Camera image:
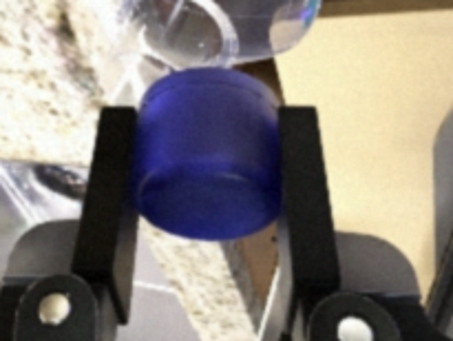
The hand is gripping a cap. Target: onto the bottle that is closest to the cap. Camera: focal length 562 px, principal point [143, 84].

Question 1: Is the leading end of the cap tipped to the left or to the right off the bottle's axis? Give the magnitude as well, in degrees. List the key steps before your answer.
Leading end at [208, 114]
20 mm back along its center line: [207, 195]
If it were straight, that would be at [180, 188]
The difference has a component of 27.4 px to the right
At about 5.21 px/mm, that's 27.4 / 5.21 = 5.3 mm
Its back end leans asin(5.3 / 20) = 15° that way, so its leading end points to the left
=> Left, 15°

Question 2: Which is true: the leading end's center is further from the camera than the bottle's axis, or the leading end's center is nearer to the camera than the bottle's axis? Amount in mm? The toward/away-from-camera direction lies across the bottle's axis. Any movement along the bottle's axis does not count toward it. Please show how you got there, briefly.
Leading end at [208, 114], bottle at [147, 88]
Gap along the axis ≈ 4.8 mm
Pushed straight on, it lands at [214, 99]
Its miss has a component of 18.0 px nearer to the camera
Scale that way ≈ 2.87 px/mm
Offset = 18.0 / 2.87 = 6.3 mm
=> Nearer, 6.3 mm

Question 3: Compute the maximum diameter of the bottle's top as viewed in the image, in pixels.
108 px

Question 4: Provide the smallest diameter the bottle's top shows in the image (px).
69 px

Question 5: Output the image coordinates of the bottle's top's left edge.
[97, 66]

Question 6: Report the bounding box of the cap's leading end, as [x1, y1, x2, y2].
[138, 65, 281, 154]

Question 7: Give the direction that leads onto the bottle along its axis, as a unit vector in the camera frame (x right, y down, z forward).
[0.35, -0.68, 0.64]

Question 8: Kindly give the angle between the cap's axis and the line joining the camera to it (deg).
52°
